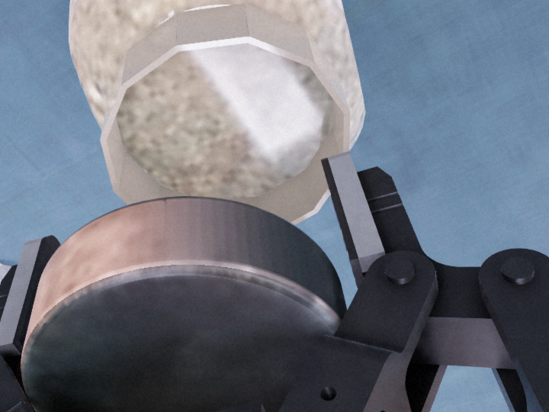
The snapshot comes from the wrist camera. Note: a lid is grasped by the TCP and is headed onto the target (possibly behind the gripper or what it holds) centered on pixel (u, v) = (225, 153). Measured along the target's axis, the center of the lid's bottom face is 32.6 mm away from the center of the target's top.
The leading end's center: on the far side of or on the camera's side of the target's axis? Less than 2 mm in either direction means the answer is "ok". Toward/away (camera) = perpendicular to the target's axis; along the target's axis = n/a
far side

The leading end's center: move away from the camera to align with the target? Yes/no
no

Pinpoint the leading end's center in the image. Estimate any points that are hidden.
(189, 312)

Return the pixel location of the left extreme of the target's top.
(102, 156)

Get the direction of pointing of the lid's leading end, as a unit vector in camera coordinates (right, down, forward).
[0.02, -0.64, 0.77]

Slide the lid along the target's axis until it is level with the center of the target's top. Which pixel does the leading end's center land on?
(190, 215)

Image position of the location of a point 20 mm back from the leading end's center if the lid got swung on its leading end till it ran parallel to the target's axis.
(188, 389)
